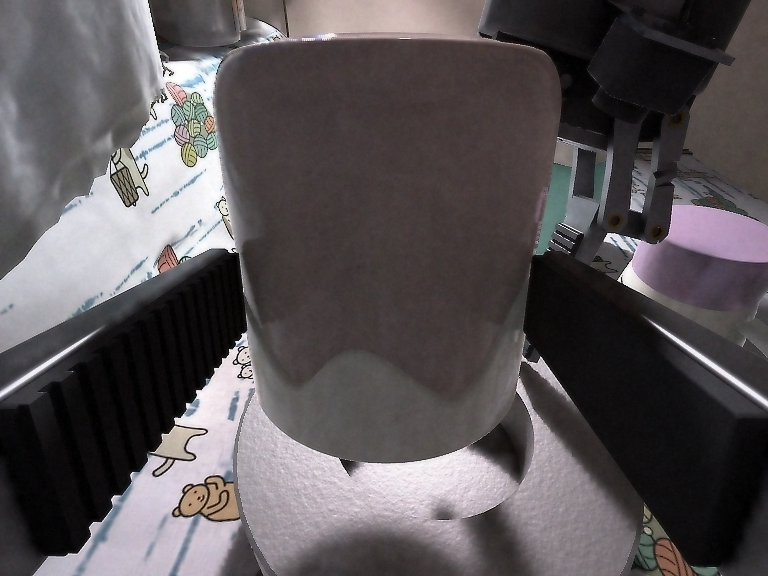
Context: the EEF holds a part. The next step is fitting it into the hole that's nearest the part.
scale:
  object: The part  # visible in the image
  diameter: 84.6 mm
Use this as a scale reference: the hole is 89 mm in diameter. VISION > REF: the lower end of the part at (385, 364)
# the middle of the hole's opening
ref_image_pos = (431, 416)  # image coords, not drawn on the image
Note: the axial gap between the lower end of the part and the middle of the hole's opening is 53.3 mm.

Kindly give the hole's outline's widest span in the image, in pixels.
205 px
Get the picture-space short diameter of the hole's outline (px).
170 px
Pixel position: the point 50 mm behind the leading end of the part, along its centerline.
(386, 219)
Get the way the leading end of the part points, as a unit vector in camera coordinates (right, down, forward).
[0.00, 0.91, 0.42]
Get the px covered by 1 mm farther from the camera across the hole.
1.9
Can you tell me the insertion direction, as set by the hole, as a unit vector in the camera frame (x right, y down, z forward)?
[0.00, 0.81, 0.59]
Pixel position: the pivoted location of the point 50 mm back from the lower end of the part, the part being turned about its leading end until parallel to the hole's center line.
(385, 233)
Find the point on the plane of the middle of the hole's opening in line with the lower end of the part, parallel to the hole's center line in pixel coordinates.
(385, 454)
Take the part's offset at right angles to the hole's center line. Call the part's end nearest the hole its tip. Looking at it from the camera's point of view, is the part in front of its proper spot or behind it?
front
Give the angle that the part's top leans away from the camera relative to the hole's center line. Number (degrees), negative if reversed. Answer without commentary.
+11
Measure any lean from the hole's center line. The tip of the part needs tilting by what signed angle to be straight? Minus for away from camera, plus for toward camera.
-11°
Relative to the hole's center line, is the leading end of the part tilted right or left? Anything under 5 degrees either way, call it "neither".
neither
